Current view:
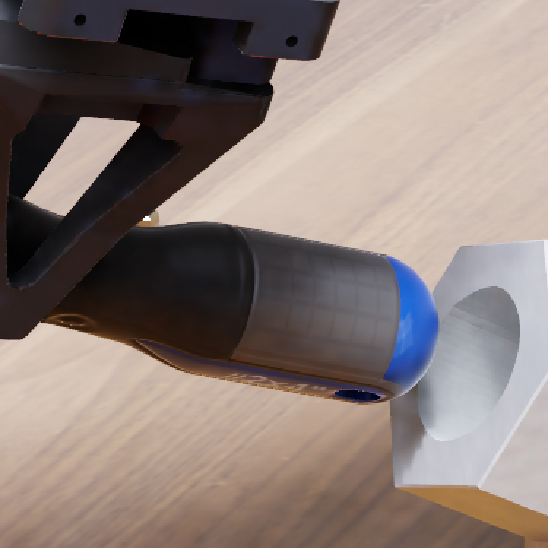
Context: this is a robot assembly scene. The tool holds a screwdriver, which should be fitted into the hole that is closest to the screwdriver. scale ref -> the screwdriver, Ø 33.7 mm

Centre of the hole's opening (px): [468, 363]
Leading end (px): [426, 339]
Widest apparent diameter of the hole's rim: 164 px
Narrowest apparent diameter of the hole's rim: 87 px
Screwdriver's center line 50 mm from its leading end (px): [227, 302]
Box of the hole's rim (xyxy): [417, 286, 520, 440]
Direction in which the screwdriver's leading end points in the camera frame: [0.86, 0.17, 0.48]
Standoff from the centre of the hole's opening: 9 mm
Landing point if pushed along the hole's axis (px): [457, 352]
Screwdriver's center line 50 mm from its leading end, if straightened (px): [243, 263]
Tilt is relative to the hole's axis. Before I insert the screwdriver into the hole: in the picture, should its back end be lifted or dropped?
Lifted
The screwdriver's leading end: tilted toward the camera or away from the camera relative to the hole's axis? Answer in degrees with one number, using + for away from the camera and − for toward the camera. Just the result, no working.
-2
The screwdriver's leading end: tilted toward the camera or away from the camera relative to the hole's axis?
Toward
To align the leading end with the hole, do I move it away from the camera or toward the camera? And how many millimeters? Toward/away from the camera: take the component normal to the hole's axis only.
Toward, 6 mm
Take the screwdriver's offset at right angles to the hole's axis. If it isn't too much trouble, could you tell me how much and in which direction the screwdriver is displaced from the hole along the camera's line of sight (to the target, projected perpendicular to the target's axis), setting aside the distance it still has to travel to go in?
6 mm away from the camera
